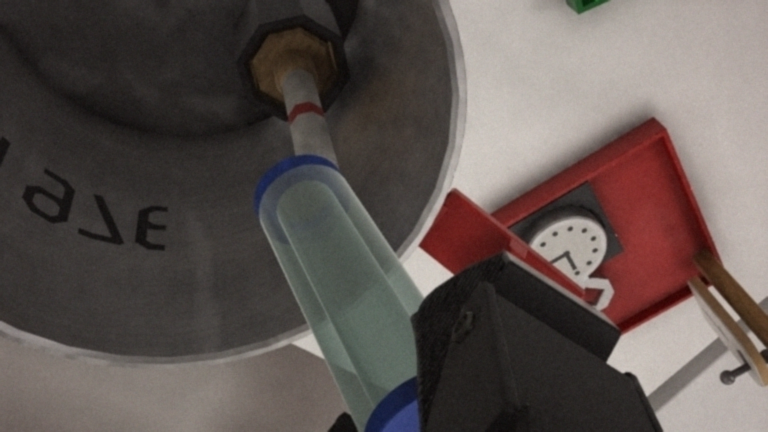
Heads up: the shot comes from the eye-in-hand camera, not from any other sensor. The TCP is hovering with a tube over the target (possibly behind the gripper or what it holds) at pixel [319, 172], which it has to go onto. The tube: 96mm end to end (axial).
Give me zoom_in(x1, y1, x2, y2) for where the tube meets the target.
zoom_in(230, 140, 390, 300)
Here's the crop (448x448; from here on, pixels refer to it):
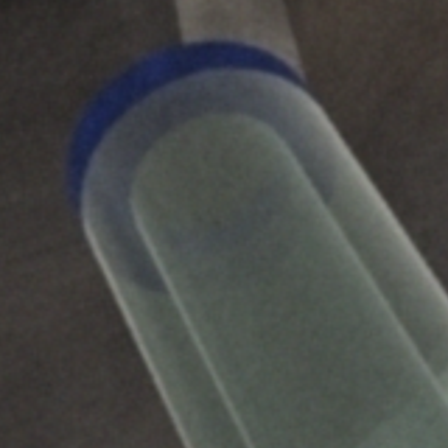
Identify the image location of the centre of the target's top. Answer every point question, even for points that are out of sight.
(250, 91)
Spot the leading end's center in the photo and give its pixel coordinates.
(195, 155)
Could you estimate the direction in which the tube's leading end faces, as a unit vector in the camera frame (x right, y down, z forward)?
[-0.37, -0.53, 0.76]
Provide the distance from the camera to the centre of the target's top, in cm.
24.3 cm
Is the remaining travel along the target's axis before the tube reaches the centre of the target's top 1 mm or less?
No
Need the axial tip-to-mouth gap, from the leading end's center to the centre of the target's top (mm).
9.0
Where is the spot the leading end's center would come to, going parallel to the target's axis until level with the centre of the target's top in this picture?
(187, 112)
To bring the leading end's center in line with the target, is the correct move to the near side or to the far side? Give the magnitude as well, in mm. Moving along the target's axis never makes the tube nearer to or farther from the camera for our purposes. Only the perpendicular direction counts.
1.0 mm to the near side
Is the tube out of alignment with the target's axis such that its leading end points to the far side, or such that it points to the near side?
Near side
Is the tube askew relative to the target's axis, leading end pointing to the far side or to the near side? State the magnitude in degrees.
3° to the near side
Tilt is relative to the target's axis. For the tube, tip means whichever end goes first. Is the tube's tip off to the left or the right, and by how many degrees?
The left, 11°
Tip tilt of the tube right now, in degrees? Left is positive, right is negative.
+11°
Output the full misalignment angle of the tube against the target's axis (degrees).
11
